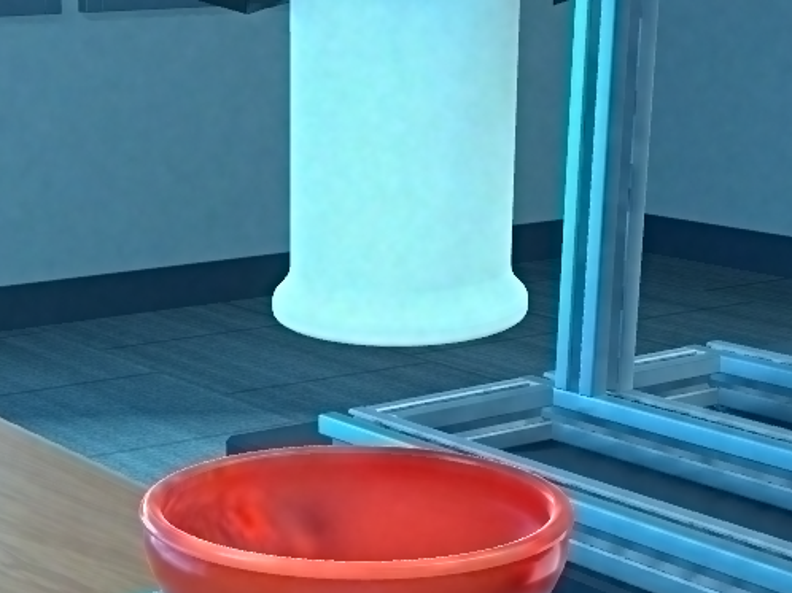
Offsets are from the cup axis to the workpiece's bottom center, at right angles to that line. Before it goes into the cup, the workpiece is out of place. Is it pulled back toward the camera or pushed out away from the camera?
Pushed out

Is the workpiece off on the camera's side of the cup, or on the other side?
the other side

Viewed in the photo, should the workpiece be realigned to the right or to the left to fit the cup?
Left

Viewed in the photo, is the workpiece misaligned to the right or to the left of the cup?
Right

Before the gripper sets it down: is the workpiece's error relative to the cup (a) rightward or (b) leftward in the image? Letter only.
a

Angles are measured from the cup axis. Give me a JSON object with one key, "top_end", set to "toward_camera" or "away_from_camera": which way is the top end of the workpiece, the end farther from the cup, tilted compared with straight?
{"top_end": "toward_camera"}

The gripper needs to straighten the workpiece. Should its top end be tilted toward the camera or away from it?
away

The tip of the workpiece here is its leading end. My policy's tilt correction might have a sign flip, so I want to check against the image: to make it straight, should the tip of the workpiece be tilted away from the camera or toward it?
The tip should be tilted toward the camera.
